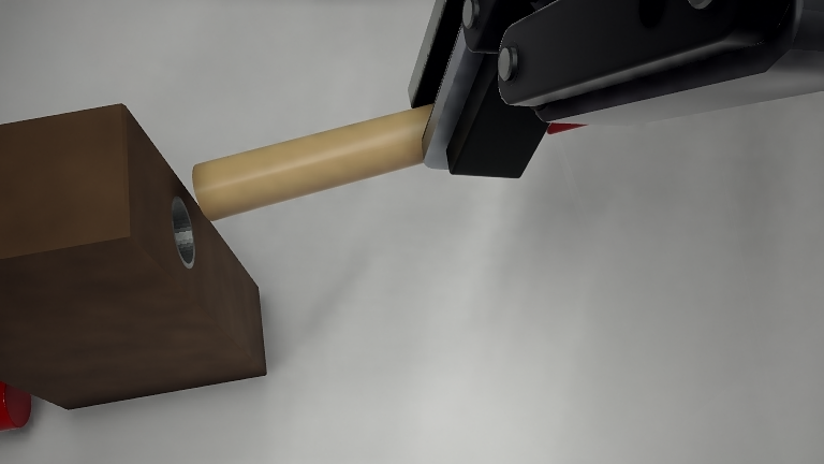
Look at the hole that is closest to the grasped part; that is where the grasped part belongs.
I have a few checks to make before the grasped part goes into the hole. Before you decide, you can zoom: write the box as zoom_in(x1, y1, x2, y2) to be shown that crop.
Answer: zoom_in(90, 50, 440, 400)
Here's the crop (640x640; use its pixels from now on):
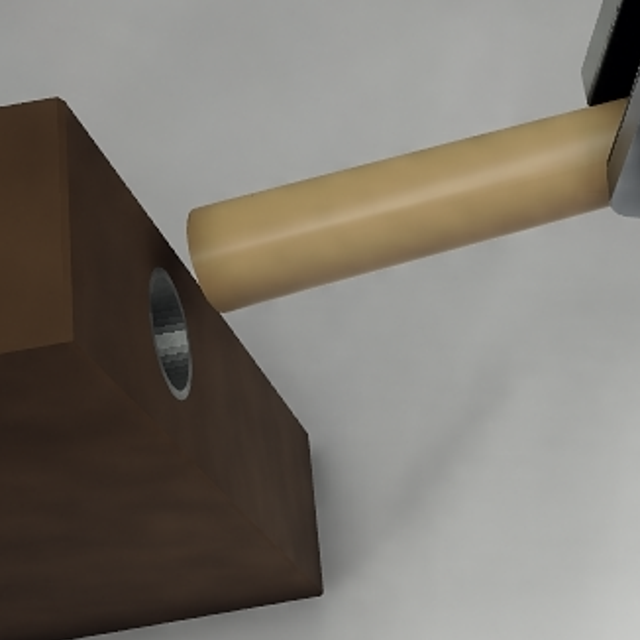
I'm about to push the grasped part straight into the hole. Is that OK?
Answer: No. Swing the grasped part's back end 5° toward the bottom of the picture and 6° to the far side, pivoting on its leading end. Move the grasped part 7.6 mm toward the bottom of the picture and 5.4 mm to the near side. Then slide it straight in.
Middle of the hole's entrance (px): (170, 333)
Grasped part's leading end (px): (210, 260)
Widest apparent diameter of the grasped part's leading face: 109 px
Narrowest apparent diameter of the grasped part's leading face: 36 px
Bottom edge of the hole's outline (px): (182, 390)
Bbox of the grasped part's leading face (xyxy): [186, 208, 233, 313]
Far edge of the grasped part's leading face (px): (227, 258)
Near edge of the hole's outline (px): (155, 337)
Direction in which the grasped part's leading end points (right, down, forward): [-0.96, 0.24, 0.11]
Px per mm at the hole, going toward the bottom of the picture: 8.6
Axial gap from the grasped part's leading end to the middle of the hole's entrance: 4.9 mm
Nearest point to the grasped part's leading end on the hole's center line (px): (212, 326)
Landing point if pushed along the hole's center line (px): (170, 267)
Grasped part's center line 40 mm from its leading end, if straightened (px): (540, 202)
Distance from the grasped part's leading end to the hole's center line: 9.3 mm
